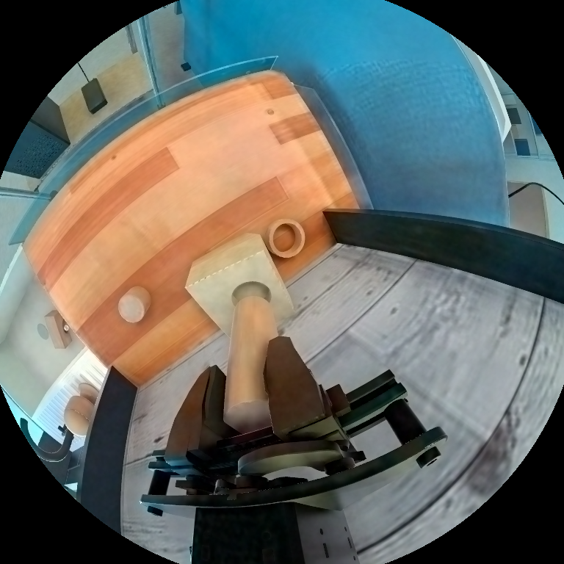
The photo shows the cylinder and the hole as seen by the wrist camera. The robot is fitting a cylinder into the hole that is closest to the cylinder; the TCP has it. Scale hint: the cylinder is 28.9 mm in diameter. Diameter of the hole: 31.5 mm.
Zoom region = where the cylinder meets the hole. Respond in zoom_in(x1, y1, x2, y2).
zoom_in(150, 250, 360, 460)
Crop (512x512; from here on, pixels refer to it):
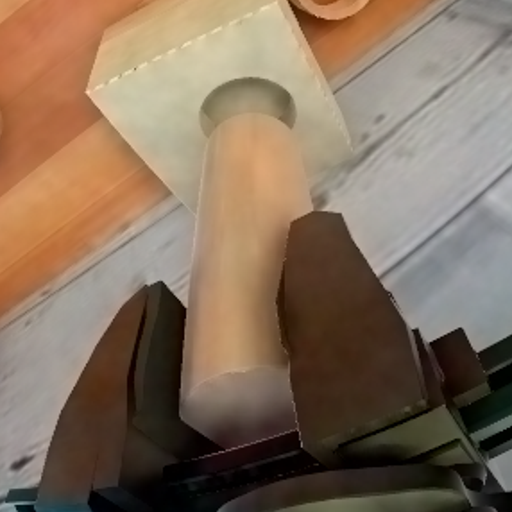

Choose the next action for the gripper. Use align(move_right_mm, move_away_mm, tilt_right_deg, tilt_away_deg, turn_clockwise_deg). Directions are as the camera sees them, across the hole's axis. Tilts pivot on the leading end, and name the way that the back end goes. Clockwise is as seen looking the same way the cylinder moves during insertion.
align(0.2, -3.4, 2, 16, 0)

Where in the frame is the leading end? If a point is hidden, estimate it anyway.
(252, 156)

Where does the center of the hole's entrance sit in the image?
(248, 117)

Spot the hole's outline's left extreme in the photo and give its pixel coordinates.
(199, 123)

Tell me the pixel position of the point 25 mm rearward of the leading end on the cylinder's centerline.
(254, 201)

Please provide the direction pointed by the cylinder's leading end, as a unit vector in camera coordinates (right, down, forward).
[-0.14, -0.34, 0.93]

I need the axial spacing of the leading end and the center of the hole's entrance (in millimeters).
14.4

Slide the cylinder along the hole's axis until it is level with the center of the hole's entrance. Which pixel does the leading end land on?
(248, 125)

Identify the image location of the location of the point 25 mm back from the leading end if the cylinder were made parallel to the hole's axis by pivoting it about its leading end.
(261, 220)
